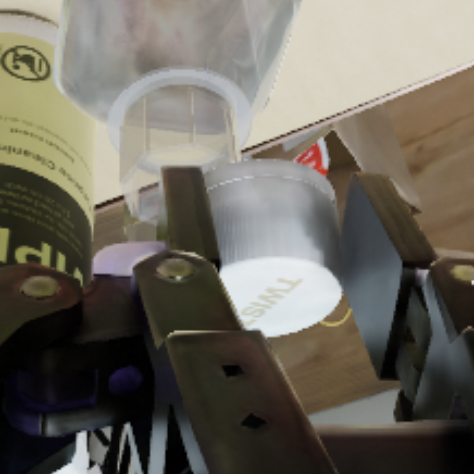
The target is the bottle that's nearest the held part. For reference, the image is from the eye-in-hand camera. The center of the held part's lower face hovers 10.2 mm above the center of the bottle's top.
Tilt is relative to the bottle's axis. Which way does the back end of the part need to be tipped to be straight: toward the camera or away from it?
The back end needs to be tipped toward the camera.

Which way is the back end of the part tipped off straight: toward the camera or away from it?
The back end is tipped away from the camera.

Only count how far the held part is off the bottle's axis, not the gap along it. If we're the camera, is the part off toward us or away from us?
toward us

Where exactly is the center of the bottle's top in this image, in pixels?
[183, 189]

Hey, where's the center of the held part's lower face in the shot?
[255, 208]

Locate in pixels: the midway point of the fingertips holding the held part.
[268, 218]

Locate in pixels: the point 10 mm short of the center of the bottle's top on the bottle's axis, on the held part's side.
[185, 224]

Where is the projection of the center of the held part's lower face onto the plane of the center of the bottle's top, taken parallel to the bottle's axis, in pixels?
[250, 173]

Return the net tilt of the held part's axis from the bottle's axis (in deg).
7°
